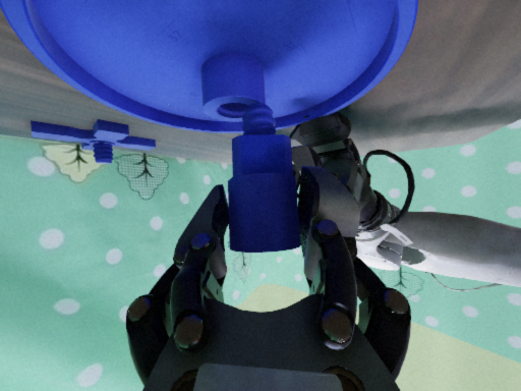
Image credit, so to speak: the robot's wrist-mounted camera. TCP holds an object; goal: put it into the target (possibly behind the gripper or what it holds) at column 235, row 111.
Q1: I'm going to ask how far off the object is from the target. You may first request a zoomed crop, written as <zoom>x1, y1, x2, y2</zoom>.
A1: <zoom>200, 60, 370, 230</zoom>
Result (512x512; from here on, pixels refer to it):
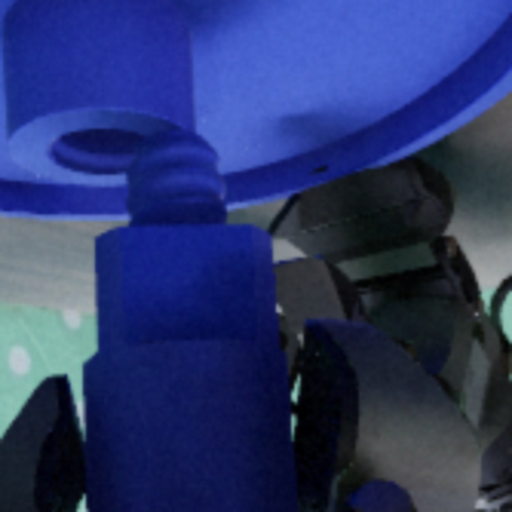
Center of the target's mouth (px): [105, 154]
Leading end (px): [173, 150]
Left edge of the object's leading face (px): [133, 150]
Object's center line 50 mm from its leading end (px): [184, 368]
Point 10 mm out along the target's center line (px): [107, 197]
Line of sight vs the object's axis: 59 degrees
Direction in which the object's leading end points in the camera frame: [-0.05, -0.99, 0.13]
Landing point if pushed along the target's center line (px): [172, 140]
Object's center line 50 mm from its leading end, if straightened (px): [183, 372]
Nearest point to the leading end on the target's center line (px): [105, 163]
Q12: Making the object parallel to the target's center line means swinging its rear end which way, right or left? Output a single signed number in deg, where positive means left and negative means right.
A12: 0
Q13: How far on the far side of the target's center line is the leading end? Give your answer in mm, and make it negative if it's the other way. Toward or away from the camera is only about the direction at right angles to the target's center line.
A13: -7
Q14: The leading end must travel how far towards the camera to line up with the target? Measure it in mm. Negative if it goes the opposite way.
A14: -7
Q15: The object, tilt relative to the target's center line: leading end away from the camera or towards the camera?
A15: Away
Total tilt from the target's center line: 9 degrees
